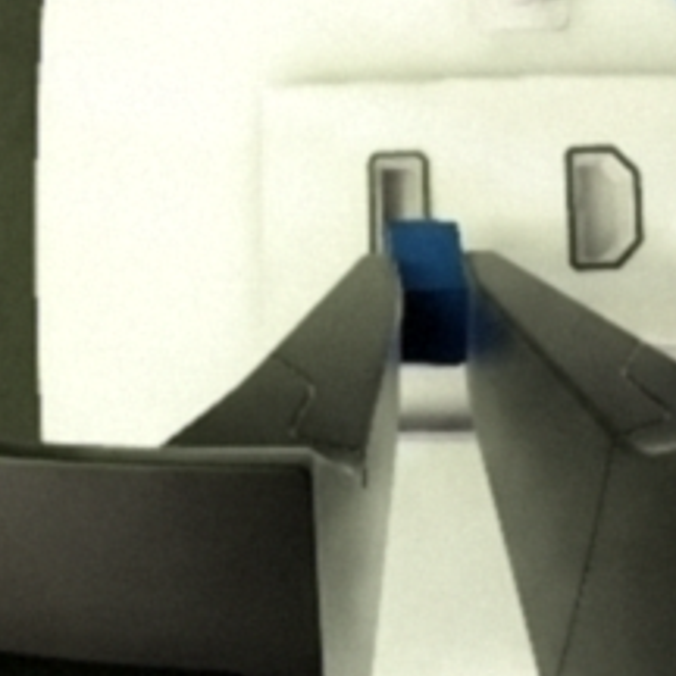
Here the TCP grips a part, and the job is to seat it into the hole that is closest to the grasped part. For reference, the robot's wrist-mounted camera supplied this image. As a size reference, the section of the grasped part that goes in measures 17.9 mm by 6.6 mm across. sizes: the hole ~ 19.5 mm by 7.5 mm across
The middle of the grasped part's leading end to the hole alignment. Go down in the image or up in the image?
up
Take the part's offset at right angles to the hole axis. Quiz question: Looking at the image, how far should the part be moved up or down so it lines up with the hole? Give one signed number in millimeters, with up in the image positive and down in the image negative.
+11.0 mm
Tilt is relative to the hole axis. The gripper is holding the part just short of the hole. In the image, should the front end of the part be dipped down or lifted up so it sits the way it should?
down
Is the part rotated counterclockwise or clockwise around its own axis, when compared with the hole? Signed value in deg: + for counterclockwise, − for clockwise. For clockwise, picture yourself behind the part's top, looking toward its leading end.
-1
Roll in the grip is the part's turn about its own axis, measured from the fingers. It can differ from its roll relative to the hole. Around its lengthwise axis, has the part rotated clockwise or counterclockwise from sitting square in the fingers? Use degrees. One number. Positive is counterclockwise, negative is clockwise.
0
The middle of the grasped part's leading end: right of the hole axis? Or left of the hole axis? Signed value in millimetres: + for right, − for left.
3.1
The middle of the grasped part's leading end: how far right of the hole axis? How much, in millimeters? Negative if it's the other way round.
3.1
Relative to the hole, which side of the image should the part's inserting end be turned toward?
Right
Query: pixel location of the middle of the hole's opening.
(399, 215)
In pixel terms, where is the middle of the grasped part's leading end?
(417, 277)
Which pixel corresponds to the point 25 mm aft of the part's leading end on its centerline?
(431, 325)
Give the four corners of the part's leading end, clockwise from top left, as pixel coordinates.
(394, 219), (438, 218), (438, 333), (395, 334)
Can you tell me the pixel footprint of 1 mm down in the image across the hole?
5.6
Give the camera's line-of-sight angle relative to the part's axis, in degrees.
14 degrees
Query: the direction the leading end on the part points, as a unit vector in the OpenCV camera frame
[0.02, -0.14, 0.99]
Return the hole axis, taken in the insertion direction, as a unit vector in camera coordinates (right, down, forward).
[0.09, 0.09, 0.99]
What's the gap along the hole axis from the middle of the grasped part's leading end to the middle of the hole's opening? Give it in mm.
Can't tell exactly from nearly end-on: about 14 to 30 mm. A side view would help.
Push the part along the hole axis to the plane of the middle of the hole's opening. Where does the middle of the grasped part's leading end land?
(417, 276)
